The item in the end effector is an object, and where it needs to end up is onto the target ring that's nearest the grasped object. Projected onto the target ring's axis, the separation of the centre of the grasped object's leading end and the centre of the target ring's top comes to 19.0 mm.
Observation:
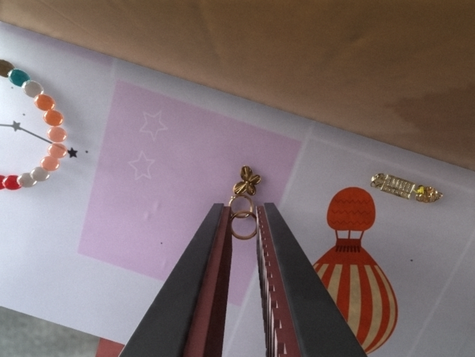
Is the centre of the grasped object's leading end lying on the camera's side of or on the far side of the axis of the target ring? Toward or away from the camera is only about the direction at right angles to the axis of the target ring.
Far side
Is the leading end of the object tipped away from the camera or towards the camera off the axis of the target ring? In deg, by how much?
Can't tell exactly from this view: probably between 7° towards and 27° away. A closer look or another angle would help.
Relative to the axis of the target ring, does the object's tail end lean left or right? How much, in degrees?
Unclear from this view: somewhere between 11° left and 23° right. A closer look or another angle would help.
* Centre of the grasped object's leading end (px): [244, 223]
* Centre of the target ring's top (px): [240, 206]
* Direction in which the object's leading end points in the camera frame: [0.03, -0.15, 0.99]
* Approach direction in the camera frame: [0.04, -0.15, 0.99]
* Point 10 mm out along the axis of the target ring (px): [239, 212]
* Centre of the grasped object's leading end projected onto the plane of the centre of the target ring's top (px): [244, 210]
